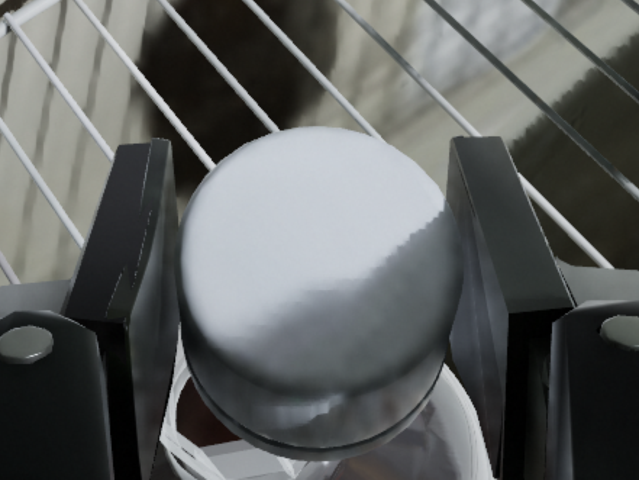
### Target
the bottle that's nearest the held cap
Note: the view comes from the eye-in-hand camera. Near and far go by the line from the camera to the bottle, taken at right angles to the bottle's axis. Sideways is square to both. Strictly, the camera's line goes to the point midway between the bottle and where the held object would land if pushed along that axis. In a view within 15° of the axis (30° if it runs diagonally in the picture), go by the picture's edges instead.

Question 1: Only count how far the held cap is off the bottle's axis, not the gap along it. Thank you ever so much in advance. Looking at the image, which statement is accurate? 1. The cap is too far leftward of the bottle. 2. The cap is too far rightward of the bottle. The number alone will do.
2

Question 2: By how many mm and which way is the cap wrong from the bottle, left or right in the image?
12 mm right

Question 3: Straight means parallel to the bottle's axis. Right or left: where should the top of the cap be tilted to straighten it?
left

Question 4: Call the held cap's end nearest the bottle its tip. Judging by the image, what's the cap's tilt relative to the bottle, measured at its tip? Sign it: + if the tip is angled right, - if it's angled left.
-7°

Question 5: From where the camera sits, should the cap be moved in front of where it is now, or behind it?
behind

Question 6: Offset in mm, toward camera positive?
7 mm
